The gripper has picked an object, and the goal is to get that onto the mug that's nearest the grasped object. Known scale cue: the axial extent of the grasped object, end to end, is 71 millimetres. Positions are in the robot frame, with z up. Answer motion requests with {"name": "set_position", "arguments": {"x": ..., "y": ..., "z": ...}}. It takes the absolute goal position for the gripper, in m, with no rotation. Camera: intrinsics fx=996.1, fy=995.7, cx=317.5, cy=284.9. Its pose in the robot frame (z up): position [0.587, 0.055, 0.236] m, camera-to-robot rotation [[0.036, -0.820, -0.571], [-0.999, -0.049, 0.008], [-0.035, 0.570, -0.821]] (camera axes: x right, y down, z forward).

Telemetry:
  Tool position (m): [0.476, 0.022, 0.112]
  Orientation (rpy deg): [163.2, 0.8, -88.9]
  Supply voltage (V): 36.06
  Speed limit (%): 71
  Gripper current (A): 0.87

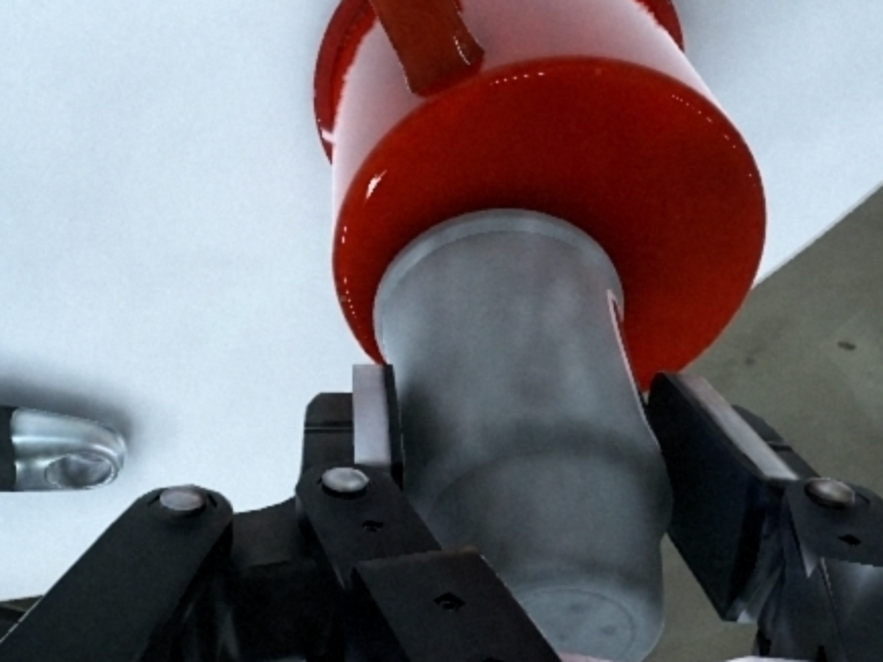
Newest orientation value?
[163.2, 0.8, -88.9]
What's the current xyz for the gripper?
[0.476, 0.022, 0.112]
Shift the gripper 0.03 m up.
{"name": "set_position", "arguments": {"x": 0.476, "y": 0.022, "z": 0.142}}
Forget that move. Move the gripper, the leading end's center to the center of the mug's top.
{"name": "set_position", "arguments": {"x": 0.484, "y": 0.014, "z": 0.111}}
